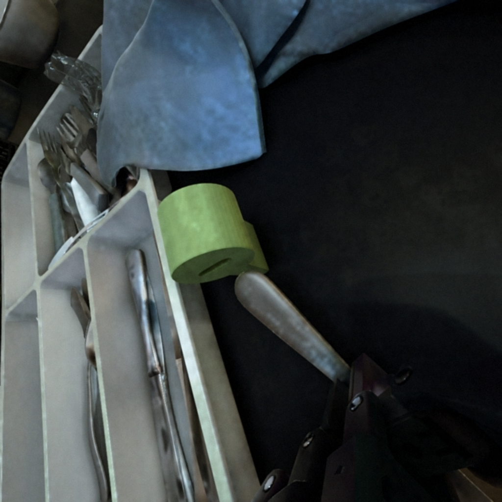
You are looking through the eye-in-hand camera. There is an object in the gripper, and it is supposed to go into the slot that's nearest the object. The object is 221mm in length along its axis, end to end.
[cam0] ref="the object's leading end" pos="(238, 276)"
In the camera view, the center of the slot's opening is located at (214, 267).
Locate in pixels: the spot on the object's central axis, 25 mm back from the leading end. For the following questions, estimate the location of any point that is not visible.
(273, 308)
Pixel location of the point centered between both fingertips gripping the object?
(365, 384)
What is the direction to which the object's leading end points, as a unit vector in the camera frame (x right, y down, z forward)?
[-0.71, -0.65, 0.27]
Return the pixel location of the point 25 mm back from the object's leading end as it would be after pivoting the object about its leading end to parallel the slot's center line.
(253, 321)
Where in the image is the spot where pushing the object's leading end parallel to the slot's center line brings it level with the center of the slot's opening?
(234, 262)
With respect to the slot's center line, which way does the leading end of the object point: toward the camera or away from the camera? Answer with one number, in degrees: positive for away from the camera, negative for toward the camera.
0
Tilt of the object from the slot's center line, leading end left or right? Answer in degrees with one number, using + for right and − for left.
-27
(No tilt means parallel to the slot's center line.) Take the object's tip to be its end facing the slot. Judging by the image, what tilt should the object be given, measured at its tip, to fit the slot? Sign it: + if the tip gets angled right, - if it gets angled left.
27°
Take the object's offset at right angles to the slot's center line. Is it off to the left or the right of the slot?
right
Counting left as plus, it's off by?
-10.9 mm
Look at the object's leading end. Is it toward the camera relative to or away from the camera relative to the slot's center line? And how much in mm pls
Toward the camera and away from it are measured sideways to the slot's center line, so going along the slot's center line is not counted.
1.6 mm away
